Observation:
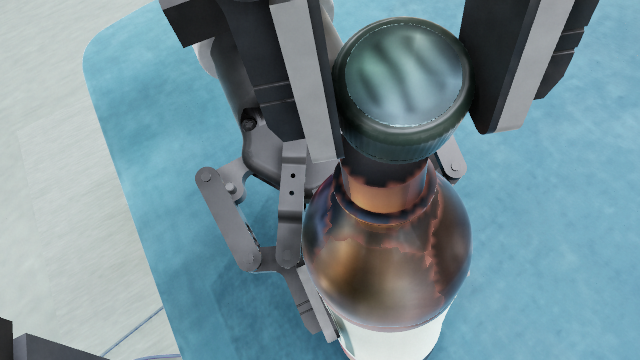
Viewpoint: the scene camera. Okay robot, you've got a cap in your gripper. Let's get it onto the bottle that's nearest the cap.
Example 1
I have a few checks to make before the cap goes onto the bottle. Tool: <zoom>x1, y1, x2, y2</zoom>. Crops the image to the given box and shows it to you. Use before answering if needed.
<zoom>240, 10, 480, 250</zoom>
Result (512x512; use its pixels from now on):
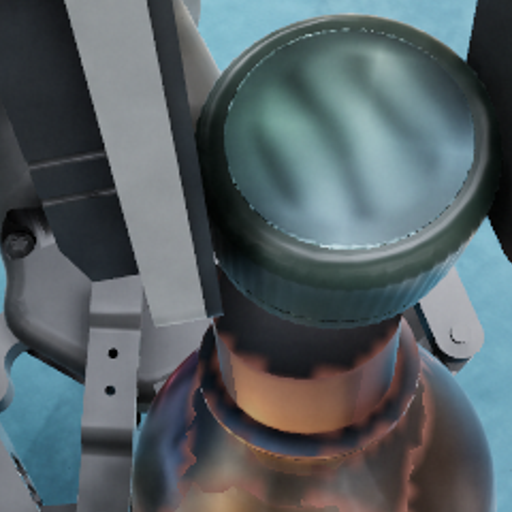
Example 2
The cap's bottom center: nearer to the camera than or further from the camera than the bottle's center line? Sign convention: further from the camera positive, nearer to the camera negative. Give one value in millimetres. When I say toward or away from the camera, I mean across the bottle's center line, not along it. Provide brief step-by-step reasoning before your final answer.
Bottom at (332, 208), bottle at (305, 298)
Gap along the axis ≈ 19.1 mm
Pushed straight on, it lands at (329, 312)
Its miss has a component of 13.8 px nearer to the camera
Scale that way ≈ 6.04 px/mm
Offset = 13.8 / 6.04 = 2.3 mm
So: -2.3
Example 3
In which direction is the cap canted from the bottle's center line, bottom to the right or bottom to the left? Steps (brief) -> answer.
Bottom at (332, 208)
10 mm back along its center line: (341, 164)
If it were straight, that would be at (333, 139)
The difference has a component of 7.3 px to the right
At about 10.08 px/mm, that's 7.3 / 10.08 = 0.7 mm
Its upper end leans asin(0.7 / 10) = 4° that way, so its bottom points to the left
So: Left
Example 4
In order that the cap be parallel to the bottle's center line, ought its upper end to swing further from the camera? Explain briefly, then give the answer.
If it were straight, the cap would be seen about 44° from end-on
It's seen about 26° from end-on
Its upper end leans 44 - 26 = 18° nearer to the camera, so its bottom points further from the camera
So: Yes
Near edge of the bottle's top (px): (304, 379)
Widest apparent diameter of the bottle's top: 194 px
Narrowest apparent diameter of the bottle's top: 150 px
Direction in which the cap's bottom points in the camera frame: [0.09, 0.27, 0.96]
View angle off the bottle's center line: 38°
